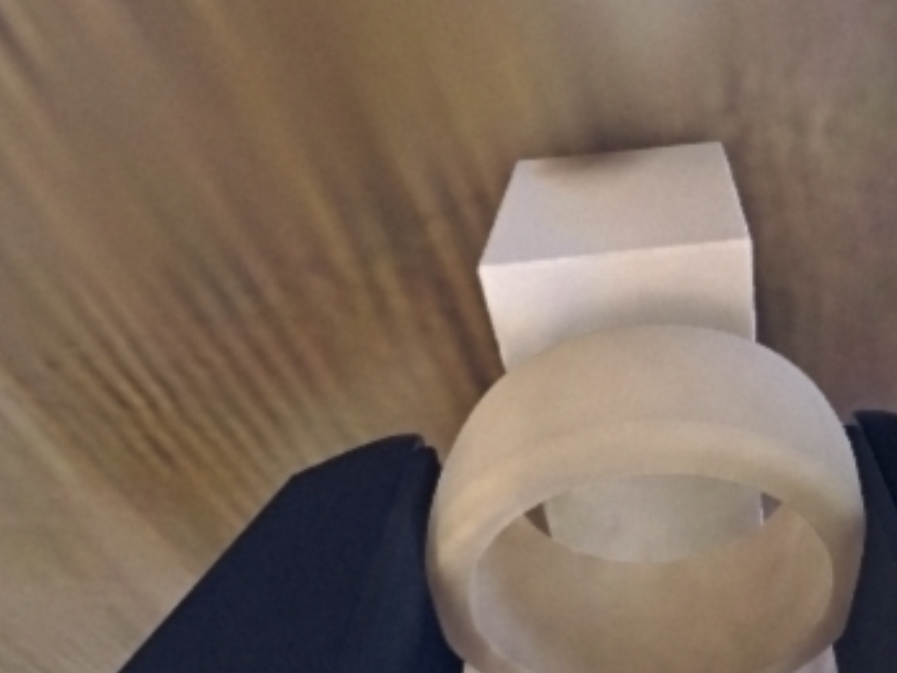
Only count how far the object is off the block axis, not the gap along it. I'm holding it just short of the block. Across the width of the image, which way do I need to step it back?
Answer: To the left.
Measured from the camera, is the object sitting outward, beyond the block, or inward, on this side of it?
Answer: Inward
